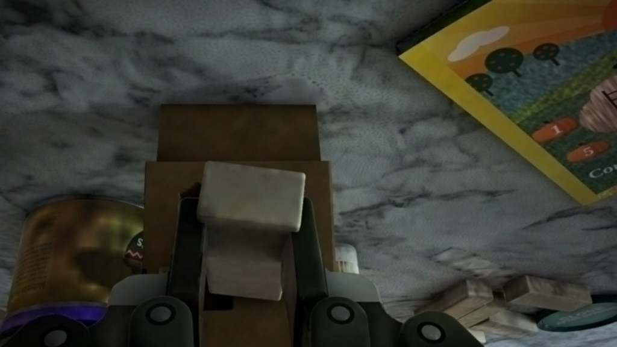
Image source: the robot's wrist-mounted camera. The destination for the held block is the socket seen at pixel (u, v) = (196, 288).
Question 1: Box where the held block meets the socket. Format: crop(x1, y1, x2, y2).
crop(110, 37, 420, 347)
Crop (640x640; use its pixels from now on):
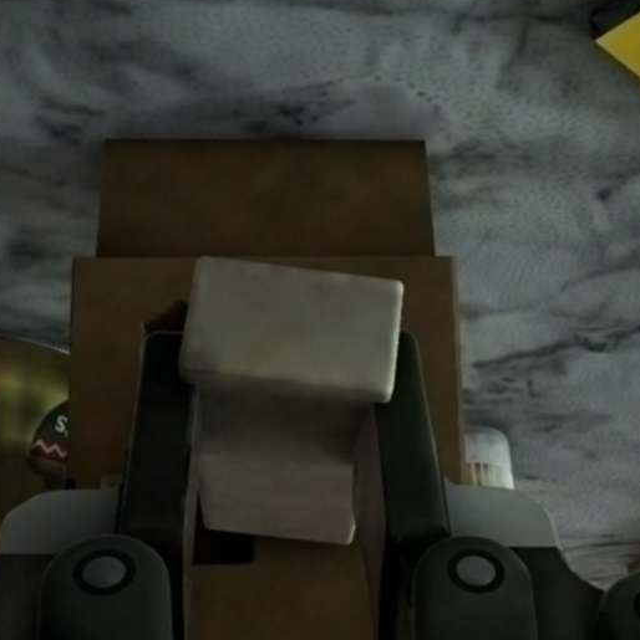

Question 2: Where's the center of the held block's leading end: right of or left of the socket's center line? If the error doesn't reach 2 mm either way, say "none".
right

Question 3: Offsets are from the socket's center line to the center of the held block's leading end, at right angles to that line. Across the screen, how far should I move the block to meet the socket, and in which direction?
18 mm to the left

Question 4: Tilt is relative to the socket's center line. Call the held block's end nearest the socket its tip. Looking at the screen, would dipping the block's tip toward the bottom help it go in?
No

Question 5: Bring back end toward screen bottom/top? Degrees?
Toward screen bottom, 11°

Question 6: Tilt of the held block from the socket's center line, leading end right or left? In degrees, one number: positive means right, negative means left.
0

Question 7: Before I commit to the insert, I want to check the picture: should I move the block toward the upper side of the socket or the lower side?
Move it toward the lower side in the picture.

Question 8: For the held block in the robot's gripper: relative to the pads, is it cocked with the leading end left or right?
right

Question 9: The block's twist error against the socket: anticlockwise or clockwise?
The twist error is clockwise.

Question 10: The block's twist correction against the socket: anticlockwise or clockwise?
The twist correction is anticlockwise.

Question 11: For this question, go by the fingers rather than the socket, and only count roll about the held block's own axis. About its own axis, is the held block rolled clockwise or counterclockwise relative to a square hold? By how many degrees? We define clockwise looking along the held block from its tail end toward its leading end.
clockwise, 7°
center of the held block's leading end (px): (283, 496)
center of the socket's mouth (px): (177, 519)
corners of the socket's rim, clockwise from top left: (101, 475), (253, 471), (254, 563), (98, 568)
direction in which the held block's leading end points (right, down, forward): [-0.11, 0.43, 0.90]
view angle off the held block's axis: 16°
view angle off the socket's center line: 6°

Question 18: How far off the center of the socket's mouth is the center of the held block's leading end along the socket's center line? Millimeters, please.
Can't tell exactly when looking along the axis: probably 0 to 7 mm. A look from the side would help.
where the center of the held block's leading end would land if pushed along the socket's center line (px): (283, 497)
